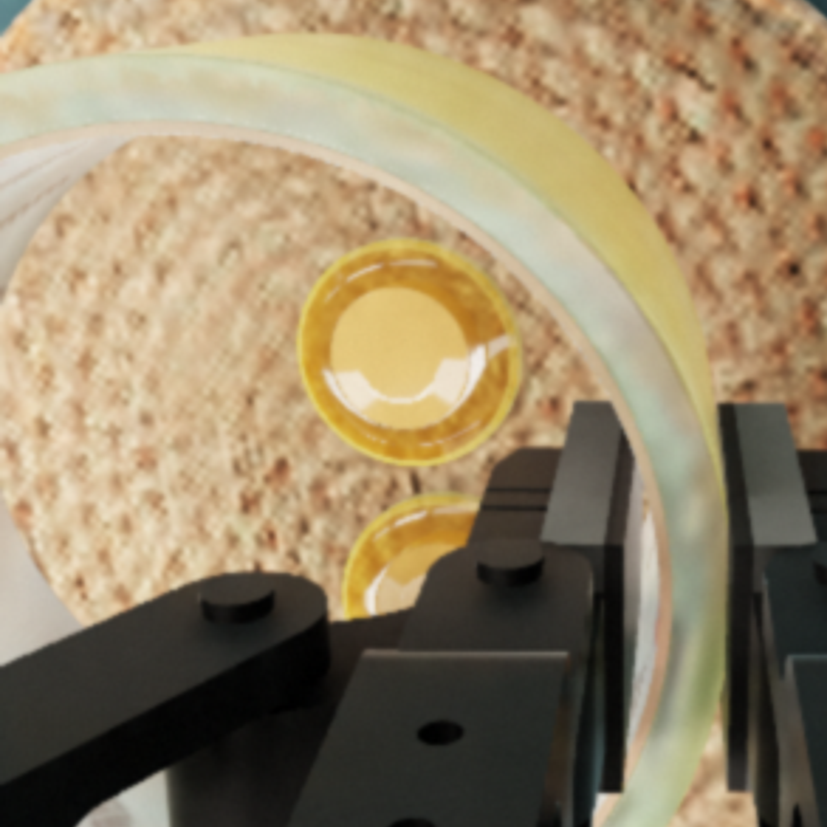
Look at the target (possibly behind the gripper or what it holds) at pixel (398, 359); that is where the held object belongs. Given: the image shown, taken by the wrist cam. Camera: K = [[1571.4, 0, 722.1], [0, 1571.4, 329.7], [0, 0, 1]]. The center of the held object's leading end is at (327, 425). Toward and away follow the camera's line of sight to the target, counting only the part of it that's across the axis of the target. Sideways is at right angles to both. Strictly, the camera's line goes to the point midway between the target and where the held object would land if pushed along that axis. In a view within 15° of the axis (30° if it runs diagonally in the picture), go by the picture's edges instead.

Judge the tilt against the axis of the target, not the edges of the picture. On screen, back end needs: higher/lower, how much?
Higher, 6.8°
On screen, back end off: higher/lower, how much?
Lower, 6.8°
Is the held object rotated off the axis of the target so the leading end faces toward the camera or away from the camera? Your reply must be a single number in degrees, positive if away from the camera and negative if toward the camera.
8.5
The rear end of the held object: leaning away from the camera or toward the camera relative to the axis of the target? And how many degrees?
Toward, 8.5 degrees
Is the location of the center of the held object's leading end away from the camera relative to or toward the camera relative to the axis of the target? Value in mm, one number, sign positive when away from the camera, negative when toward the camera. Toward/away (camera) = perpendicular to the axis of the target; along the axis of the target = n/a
2.2
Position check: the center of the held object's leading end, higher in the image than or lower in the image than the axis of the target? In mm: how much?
Lower, 2.4 mm
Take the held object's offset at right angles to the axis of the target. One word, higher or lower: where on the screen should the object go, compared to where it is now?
higher
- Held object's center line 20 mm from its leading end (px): (287, 478)
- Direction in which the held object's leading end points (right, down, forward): [-0.04, -0.22, 0.98]
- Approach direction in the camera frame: [0.15, -0.19, 0.97]
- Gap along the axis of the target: 21.9 mm
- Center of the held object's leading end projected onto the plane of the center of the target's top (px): (395, 383)
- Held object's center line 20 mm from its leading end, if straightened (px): (251, 473)
